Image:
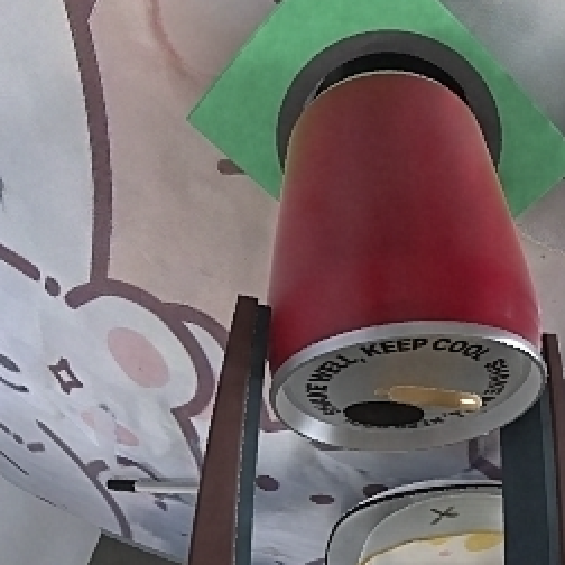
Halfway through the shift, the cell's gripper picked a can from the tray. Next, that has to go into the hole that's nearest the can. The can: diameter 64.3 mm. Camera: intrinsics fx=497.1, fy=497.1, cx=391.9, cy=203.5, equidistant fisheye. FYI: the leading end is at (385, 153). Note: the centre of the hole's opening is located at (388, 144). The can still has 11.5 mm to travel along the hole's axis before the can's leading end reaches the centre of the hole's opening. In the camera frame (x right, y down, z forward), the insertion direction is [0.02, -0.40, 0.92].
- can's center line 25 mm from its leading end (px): (390, 204)
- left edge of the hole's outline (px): (297, 135)
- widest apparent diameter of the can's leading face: 185 px
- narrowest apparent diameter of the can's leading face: 149 px
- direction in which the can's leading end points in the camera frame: [-0.07, -0.67, 0.74]
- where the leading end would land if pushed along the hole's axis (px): (386, 143)
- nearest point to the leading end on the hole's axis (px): (387, 154)

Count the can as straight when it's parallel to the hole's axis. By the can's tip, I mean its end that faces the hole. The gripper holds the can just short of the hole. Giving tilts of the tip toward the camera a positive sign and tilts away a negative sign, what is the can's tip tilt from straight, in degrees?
+18°

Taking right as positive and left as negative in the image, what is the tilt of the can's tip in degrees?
-7°

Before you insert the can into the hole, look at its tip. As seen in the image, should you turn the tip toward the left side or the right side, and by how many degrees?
The right side, 7 degrees
